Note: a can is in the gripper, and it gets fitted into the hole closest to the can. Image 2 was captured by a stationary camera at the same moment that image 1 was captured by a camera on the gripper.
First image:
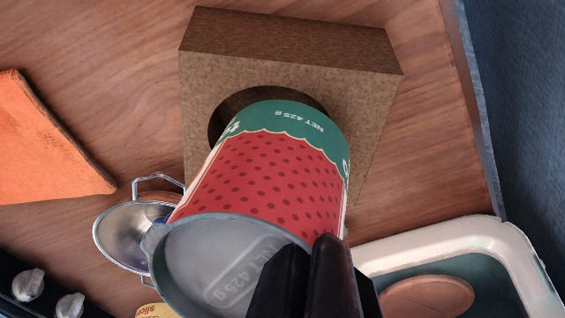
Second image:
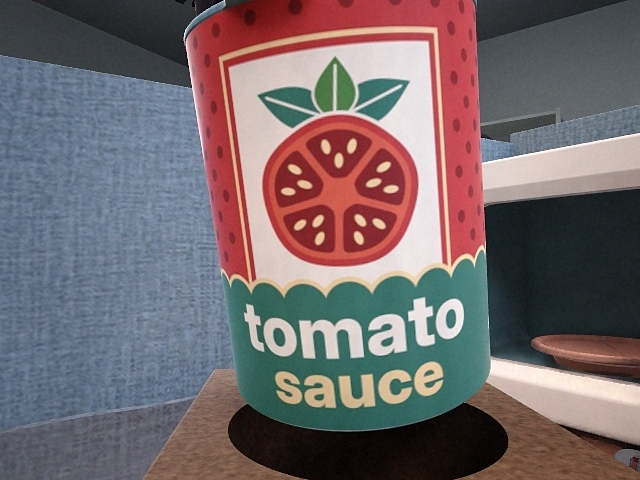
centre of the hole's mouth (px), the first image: (270, 138)
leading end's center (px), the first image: (284, 157)
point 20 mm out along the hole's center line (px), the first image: (269, 165)
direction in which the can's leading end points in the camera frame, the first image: [0.19, -0.55, 0.82]
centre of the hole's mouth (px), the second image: (363, 420)
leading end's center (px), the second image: (359, 360)
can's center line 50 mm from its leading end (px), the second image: (340, 168)
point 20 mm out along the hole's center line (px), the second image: (363, 337)
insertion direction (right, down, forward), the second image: [-0.01, 1.00, -0.05]
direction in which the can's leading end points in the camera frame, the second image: [0.11, 0.98, 0.16]
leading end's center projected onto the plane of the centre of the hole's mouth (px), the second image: (359, 410)
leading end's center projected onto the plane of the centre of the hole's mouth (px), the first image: (284, 140)

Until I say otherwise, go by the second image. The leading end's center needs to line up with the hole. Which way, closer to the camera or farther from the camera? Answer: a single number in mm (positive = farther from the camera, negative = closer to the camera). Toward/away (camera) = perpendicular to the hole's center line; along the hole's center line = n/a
-7.3

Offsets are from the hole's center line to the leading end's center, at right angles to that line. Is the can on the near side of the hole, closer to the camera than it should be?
No

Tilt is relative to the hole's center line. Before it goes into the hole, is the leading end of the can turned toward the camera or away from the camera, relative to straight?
away

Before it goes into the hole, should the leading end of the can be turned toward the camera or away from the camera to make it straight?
toward

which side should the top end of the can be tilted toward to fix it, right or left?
right

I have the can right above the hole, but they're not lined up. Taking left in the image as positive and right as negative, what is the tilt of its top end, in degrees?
5°
